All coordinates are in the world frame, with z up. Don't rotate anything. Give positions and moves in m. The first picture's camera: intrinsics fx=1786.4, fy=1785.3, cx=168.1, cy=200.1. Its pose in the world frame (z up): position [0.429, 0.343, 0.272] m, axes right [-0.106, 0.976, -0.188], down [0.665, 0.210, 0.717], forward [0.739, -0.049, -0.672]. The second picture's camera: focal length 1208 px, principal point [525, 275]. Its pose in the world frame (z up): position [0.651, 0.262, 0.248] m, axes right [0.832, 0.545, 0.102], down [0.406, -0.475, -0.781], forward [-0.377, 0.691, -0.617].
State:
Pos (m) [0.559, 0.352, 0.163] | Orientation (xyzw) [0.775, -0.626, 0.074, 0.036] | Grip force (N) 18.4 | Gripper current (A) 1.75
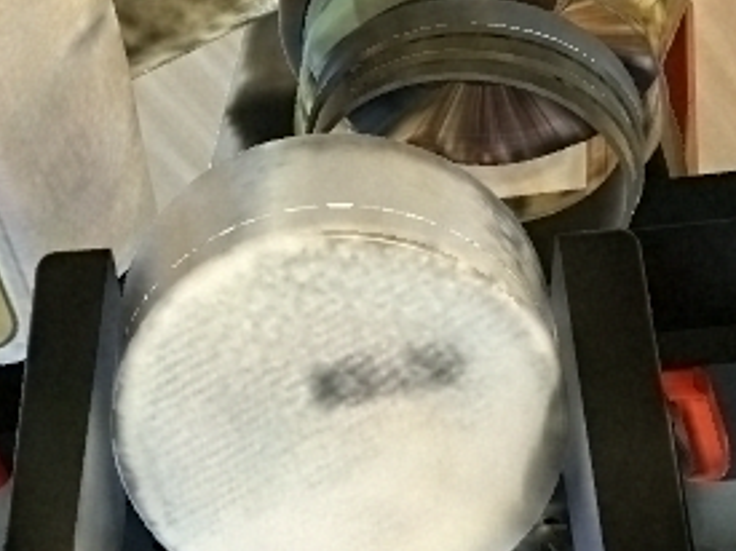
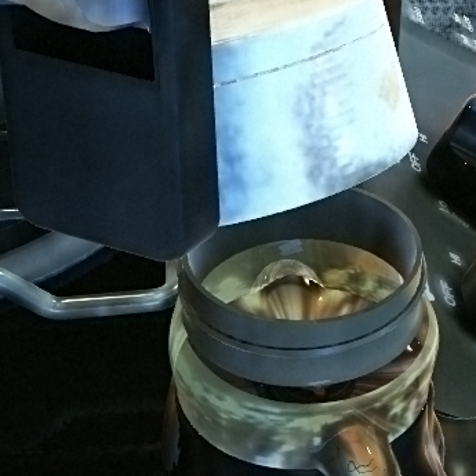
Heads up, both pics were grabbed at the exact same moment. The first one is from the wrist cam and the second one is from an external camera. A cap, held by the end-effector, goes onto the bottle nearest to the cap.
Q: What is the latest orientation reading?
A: [0.775, -0.626, 0.074, 0.036]
